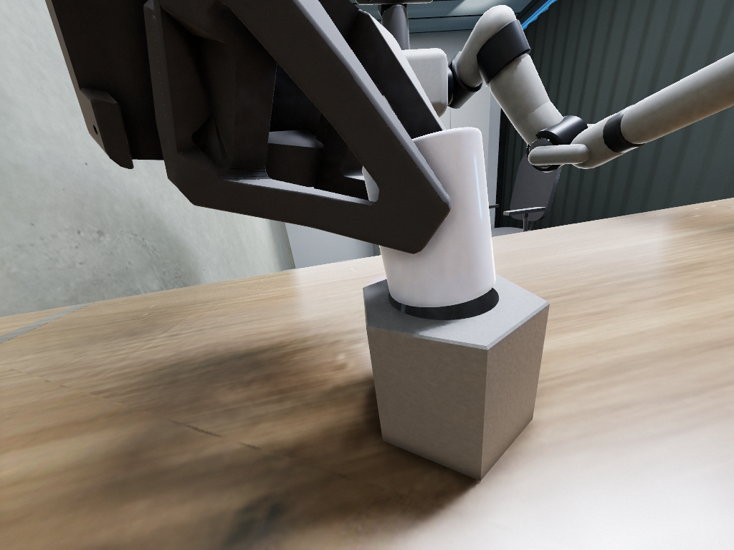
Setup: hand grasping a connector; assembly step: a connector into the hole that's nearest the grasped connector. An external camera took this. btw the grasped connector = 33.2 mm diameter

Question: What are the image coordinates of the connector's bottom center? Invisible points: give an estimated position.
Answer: (439, 286)

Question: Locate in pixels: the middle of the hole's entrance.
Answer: (439, 293)

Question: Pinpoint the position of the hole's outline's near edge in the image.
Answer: (440, 320)

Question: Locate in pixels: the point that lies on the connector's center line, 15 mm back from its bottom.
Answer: (432, 243)

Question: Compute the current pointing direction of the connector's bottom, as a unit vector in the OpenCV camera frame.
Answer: [0.23, 0.94, 0.25]

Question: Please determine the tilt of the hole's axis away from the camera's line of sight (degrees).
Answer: 65 deg

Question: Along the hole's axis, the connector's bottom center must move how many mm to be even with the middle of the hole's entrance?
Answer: 2.3 mm

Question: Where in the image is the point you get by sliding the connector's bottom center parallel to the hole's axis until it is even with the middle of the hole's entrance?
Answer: (439, 293)

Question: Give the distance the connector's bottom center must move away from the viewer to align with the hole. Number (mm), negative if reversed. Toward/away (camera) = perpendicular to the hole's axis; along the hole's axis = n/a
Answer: 0.2

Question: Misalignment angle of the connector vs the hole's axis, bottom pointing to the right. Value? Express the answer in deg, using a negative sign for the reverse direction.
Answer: 7

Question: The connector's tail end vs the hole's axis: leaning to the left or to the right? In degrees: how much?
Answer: Left, 7 deg

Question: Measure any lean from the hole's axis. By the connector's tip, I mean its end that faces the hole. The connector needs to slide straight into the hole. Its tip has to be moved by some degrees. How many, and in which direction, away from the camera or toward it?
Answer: 2 degrees, away from the camera.
